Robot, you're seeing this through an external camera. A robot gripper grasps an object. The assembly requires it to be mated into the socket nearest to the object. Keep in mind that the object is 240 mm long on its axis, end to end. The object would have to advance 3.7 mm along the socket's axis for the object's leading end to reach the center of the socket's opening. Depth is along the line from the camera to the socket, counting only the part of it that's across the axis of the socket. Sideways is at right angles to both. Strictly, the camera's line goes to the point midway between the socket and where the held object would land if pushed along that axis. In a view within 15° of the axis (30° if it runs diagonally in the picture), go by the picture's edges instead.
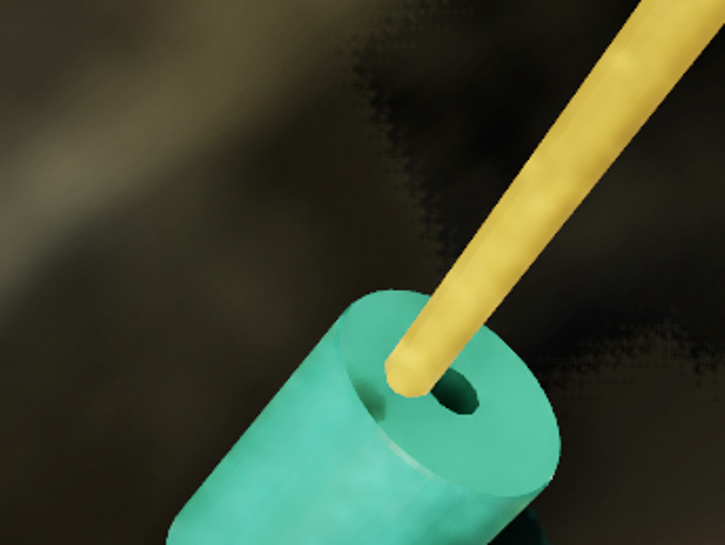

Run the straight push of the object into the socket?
Not yet. Swing the object's back end 3° right and 9° away from the camera, pivoting on its leading end. Shift the object 3.7 mm right and 9.4 mm away from the camera. Then guide it straight in.
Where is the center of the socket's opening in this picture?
[452, 389]
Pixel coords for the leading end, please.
[404, 381]
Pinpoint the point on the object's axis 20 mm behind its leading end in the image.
[512, 237]
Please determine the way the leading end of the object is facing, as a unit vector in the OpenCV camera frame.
[-0.34, 0.58, 0.74]
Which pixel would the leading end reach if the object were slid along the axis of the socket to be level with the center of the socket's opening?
[381, 406]
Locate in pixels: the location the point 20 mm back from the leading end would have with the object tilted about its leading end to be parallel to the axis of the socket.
[537, 230]
